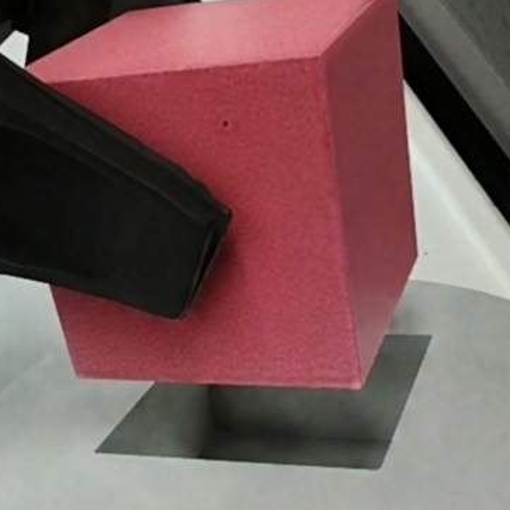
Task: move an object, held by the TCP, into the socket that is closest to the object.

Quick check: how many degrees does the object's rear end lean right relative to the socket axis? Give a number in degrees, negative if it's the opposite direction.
-1
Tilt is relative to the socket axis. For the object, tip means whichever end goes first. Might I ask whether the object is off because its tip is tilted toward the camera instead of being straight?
No
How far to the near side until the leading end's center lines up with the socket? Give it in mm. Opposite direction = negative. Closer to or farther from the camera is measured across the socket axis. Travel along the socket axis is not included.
-0.1
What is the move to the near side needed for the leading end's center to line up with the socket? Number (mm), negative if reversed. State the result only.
-0.1
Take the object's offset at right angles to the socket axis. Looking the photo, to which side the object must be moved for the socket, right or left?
Right
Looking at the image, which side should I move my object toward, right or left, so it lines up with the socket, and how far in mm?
Right, 1.1 mm
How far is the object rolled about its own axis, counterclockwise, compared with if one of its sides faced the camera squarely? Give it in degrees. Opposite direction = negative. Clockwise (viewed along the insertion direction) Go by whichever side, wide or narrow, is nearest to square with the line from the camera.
-23
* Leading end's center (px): (257,314)
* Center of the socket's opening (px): (273,390)
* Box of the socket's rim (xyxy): [91, 332, 433, 471]
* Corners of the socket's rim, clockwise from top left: (197,332), (433,334), (380,471), (91,453)
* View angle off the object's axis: 64°
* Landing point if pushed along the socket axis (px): (268,390)
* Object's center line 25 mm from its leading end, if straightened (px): (241,203)
